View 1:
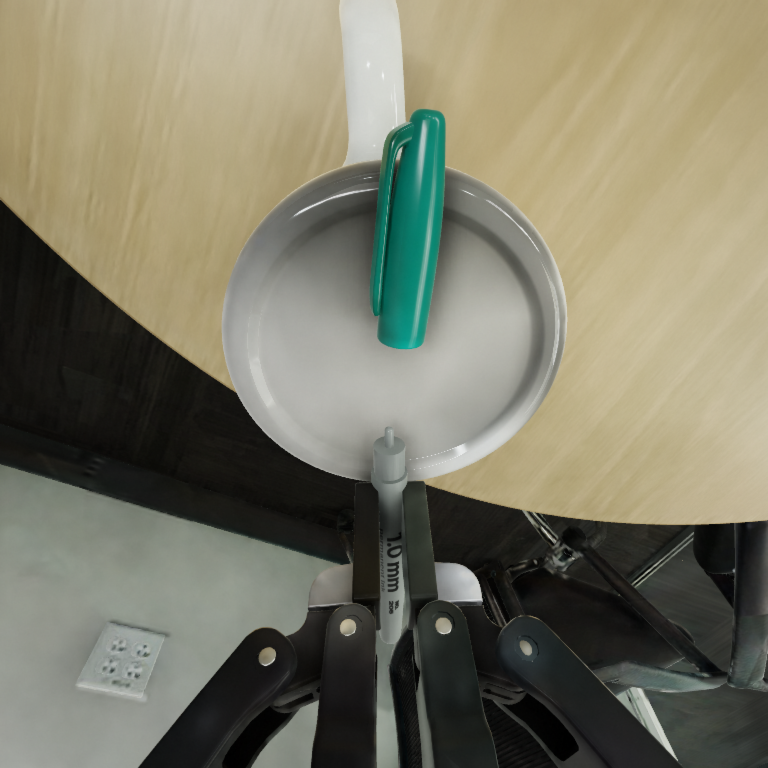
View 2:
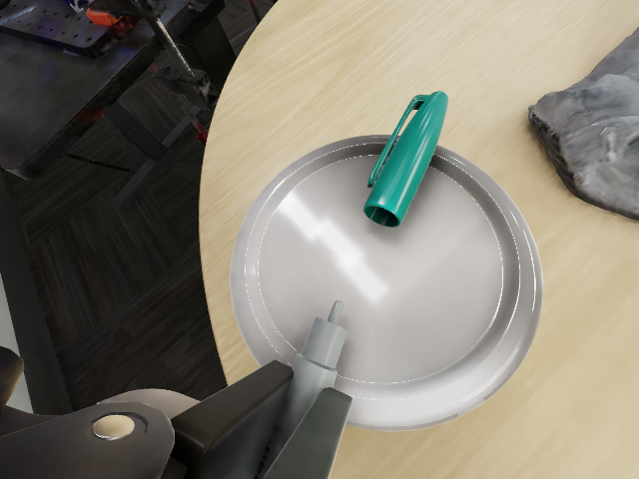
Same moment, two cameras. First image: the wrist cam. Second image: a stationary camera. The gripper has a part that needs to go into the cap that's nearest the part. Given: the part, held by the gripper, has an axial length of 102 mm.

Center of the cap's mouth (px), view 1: (400, 339)
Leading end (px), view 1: (389, 427)
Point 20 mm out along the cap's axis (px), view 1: (392, 403)
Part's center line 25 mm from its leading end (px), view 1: (389, 491)
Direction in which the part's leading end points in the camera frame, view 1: [-0.01, -0.87, -0.50]
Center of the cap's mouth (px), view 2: (381, 216)
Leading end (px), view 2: (340, 300)
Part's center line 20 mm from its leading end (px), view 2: (312, 375)
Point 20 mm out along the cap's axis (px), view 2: (353, 274)
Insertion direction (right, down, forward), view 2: [0.46, -0.85, 0.26]
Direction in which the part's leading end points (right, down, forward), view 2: [0.37, -0.88, 0.31]
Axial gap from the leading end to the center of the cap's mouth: 28.2 mm
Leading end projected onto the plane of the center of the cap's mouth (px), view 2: (380, 216)
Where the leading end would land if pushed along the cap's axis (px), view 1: (399, 339)

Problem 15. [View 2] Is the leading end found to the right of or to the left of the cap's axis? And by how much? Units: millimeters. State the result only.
Left, 0.2 mm

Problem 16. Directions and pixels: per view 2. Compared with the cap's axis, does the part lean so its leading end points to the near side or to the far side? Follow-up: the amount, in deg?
Far side, 2.0°

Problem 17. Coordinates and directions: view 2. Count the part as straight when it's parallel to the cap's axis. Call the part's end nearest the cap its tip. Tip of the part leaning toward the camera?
No

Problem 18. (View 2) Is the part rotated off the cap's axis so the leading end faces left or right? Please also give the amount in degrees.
Left, 5.7°

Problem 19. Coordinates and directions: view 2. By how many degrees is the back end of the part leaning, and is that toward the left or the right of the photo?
5.7°, toward the right.

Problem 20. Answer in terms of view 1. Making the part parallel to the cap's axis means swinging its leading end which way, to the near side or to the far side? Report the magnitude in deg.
Near side, 0.4°

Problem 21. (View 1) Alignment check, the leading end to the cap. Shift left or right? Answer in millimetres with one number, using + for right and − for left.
0.2
